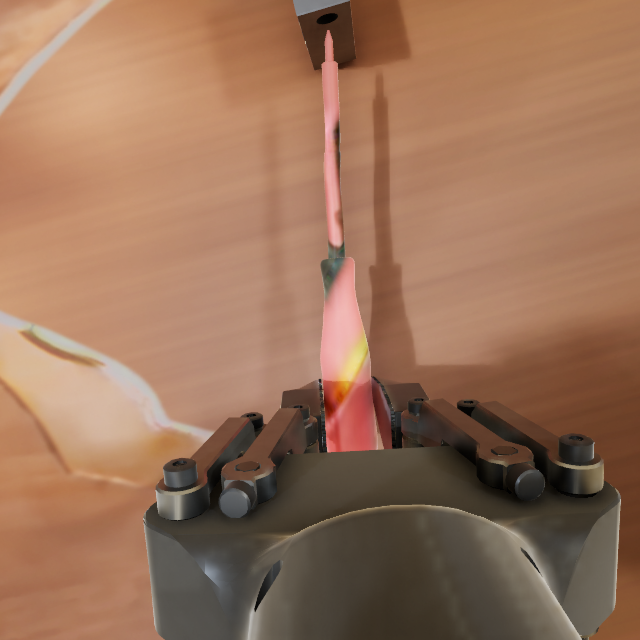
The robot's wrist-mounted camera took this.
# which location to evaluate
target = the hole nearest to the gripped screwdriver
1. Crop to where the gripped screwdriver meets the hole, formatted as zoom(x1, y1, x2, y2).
zoom(280, 0, 390, 110)
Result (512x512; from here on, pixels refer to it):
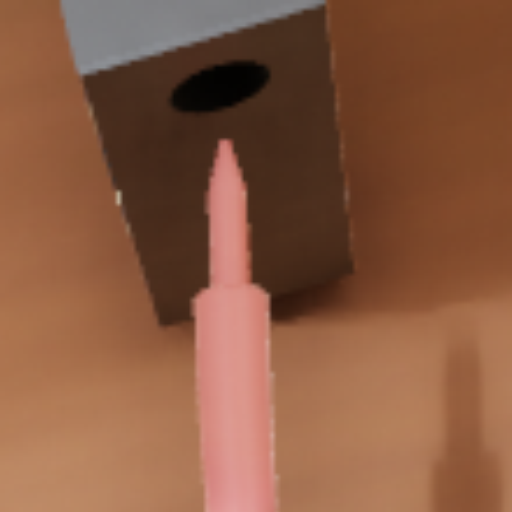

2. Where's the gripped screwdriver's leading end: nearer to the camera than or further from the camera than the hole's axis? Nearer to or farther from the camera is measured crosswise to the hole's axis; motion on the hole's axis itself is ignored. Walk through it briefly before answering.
Leading end at (224, 140), hole at (219, 87)
Gap along the axis ≈ 2.6 mm
Pushed straight in, it lands at (217, 108)
Its miss has a component of 19.1 px further from the camera
Scale that way ≈ 5.49 px/mm
Offset = 19.1 / 5.49 = 3.5 mm
=> further

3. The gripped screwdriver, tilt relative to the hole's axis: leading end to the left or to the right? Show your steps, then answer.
Leading end at (224, 140)
20 mm back along its center line: (240, 401)
If it were straight, that would be at (284, 394)
The difference has a component of 44.8 px to the left
At about 12.85 px/mm, that's 44.8 / 12.85 = 3.5 mm
Its back end leans asin(3.5 / 20) = 10° that way, so its leading end points to the right
=> right
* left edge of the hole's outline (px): (169, 102)
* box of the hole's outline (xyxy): [169, 61, 270, 113]
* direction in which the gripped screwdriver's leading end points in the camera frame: [-0.06, -1.00, -0.06]
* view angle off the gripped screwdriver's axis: 68°
